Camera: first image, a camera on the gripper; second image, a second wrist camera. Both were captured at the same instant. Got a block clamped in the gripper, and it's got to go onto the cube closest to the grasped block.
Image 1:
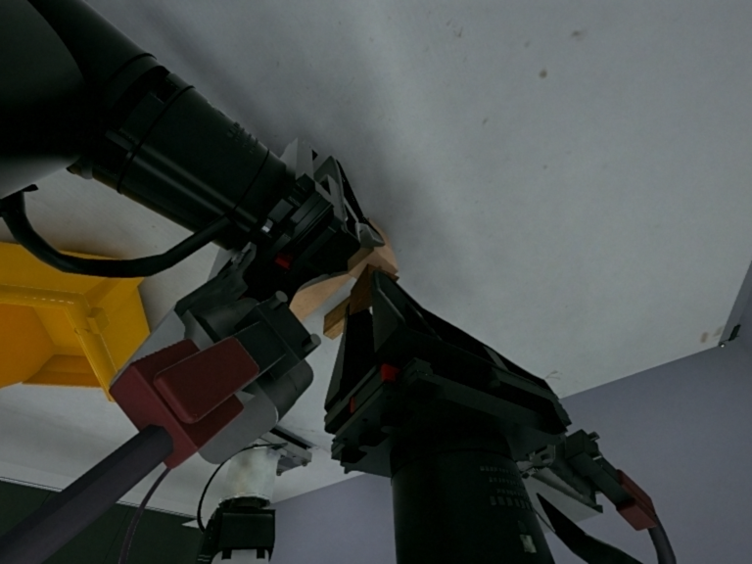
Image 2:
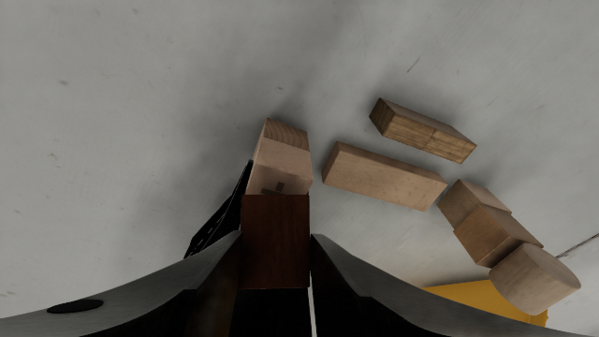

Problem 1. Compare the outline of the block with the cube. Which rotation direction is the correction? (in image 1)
Clockwise

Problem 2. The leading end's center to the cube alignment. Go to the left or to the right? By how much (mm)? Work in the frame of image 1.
right, 0.7 mm
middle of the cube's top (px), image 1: x=373, y=272
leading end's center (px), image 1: x=374, y=283
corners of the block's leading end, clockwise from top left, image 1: x=367, y=262, x=399, y=276, x=380, y=302, x=349, y=290
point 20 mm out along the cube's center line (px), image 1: x=376, y=287
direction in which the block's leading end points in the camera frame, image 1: [-0.05, -0.61, 0.79]
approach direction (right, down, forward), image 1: [-0.10, -0.61, 0.79]
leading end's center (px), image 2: x=275, y=215
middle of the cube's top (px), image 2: x=276, y=194
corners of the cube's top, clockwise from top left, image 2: x=255, y=163, x=314, y=180, x=294, y=221, x=240, y=208
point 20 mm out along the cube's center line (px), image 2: x=274, y=222
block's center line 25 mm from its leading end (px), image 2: x=274, y=263
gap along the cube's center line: 14.8 mm
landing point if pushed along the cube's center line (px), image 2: x=277, y=195
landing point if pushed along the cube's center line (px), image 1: x=372, y=272

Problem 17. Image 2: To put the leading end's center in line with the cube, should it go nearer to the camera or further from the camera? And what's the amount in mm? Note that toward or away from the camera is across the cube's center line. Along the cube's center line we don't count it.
nearer, 0.7 mm

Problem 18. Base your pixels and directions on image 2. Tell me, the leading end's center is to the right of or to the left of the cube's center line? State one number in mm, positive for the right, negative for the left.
0.3
